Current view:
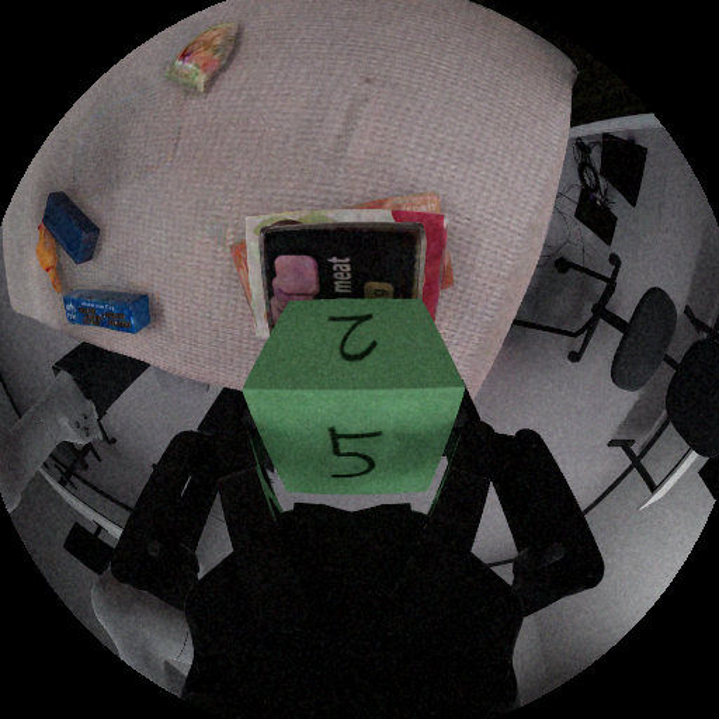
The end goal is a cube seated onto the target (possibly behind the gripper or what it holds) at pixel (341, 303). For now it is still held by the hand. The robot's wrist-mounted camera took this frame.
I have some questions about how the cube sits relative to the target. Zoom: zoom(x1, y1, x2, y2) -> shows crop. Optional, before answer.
zoom(160, 170, 510, 520)
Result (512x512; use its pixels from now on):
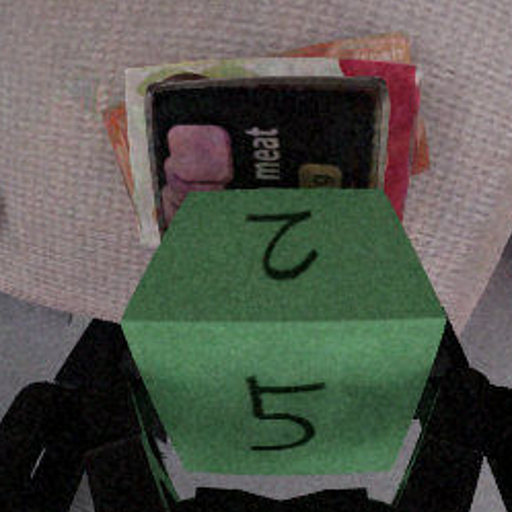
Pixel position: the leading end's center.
(287, 270)
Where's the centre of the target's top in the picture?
(265, 196)
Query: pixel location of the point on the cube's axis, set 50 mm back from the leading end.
(286, 366)
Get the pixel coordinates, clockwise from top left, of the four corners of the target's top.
(141, 101), (390, 95), (373, 284), (167, 284)
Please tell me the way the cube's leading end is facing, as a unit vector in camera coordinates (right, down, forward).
[0.00, -0.58, 0.82]
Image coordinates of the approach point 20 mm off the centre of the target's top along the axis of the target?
(261, 215)
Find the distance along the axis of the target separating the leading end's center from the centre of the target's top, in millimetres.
6.3 mm
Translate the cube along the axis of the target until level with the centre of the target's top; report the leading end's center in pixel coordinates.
(287, 262)
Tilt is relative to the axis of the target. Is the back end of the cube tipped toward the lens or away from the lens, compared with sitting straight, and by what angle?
Away from the lens, 5°
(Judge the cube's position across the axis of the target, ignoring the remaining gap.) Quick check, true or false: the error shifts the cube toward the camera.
False
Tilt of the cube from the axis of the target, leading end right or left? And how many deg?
Left, 1°
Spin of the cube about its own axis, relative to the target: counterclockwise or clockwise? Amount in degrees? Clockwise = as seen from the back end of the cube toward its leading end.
Counterclockwise, 1°
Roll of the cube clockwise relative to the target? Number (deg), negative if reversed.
-1
